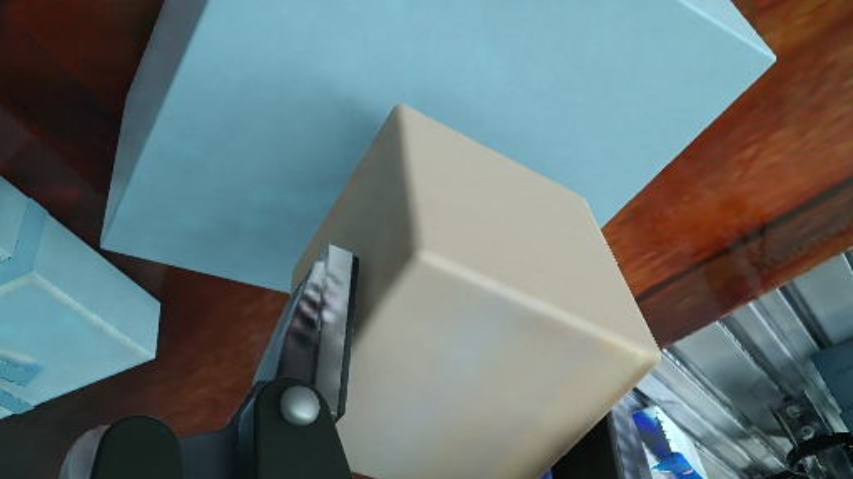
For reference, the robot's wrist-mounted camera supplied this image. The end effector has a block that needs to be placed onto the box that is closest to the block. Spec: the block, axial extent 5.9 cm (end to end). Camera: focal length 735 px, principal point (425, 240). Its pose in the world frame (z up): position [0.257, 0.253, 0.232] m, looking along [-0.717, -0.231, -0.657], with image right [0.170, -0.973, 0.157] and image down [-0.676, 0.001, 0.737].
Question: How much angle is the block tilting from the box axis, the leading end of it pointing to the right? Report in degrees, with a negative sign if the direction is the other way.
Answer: 2
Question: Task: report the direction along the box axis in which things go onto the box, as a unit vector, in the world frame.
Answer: [0.00, 0.00, -1.00]
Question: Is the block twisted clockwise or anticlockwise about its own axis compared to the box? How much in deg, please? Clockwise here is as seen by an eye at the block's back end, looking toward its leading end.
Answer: Clockwise, 1°
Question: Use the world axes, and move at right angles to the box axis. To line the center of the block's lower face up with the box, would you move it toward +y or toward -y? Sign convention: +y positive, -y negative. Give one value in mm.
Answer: -3
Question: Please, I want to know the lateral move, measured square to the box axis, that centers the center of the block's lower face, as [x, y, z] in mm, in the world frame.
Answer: [-0.3, -3.0, 0.0]
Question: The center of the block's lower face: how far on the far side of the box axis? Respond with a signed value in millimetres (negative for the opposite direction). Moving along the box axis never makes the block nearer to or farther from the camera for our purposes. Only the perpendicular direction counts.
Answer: -1
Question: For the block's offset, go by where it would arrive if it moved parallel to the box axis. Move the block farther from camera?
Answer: Yes
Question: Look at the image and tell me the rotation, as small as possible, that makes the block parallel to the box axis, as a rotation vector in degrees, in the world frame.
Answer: [6, -12, 0]
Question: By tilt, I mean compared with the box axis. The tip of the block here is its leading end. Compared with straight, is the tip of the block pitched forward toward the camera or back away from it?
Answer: The tip is pitched back away from the camera.
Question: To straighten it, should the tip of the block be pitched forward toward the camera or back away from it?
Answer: The tip should be pitched forward toward the camera.
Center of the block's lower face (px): (436, 234)
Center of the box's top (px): (428, 157)
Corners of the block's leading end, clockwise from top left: (396, 98), (586, 196), (467, 340), (290, 270)
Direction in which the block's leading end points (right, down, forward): [-0.09, -0.58, 0.81]
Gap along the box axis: 30 mm
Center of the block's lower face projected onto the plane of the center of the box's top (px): (418, 156)
